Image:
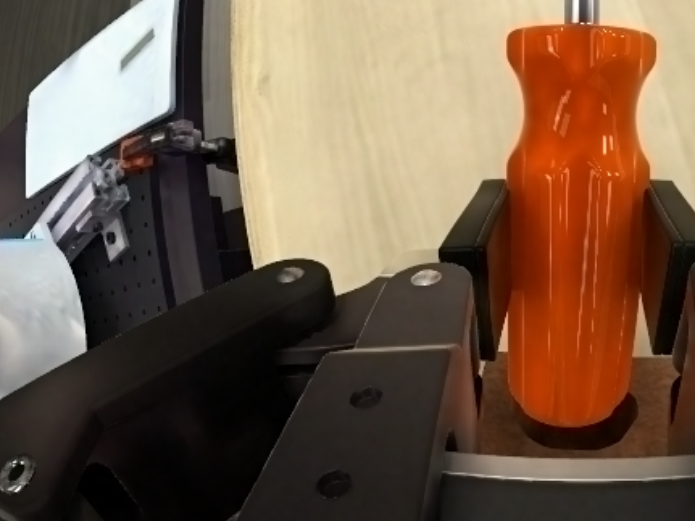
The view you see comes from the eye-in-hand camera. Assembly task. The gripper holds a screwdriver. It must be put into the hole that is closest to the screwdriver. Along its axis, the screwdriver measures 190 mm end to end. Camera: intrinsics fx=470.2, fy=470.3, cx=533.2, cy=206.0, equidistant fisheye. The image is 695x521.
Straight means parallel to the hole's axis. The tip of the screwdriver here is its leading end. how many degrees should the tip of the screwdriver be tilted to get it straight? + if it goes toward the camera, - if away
-2°

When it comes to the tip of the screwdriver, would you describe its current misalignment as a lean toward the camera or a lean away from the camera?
Toward

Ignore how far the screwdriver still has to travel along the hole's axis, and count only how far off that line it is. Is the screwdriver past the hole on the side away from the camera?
No

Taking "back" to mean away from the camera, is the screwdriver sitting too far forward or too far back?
too far forward

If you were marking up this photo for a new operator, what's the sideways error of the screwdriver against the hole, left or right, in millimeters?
Left, 2 mm
